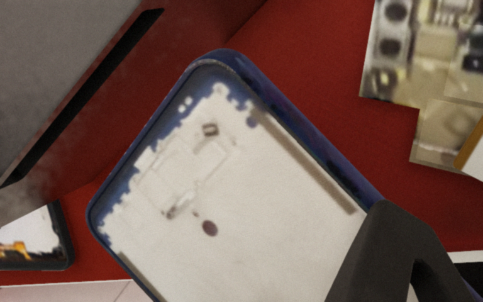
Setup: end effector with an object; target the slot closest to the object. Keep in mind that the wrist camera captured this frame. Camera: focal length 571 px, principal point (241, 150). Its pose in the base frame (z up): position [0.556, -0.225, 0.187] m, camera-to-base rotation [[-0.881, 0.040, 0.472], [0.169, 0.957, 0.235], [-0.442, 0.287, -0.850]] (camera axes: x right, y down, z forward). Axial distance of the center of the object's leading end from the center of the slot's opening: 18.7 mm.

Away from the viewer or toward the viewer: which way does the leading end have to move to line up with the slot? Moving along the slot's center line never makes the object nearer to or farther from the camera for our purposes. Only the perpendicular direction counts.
Away

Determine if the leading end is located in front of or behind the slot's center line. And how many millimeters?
In front, 7.5 mm

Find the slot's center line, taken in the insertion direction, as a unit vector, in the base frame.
[0.54, -0.84, 0.00]

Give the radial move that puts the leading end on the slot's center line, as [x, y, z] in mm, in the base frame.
[9.8, 6.4, 0.1]
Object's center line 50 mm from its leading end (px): (275, 280)
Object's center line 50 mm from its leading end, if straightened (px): (261, 292)
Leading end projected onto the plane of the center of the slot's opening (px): (95, 81)
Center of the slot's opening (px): (73, 108)
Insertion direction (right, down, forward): [-0.62, -0.78, 0.06]
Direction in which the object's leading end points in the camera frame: [-0.69, -0.72, 0.05]
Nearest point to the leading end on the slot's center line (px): (115, 162)
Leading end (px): (139, 138)

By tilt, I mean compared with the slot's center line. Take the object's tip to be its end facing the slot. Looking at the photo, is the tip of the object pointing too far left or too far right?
It's pointing too far left.

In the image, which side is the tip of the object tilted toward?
Left

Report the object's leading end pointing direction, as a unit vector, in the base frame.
[0.61, -0.79, 0.05]

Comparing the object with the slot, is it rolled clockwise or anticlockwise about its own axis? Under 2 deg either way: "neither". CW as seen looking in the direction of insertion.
Anticlockwise
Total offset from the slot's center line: 11.7 mm
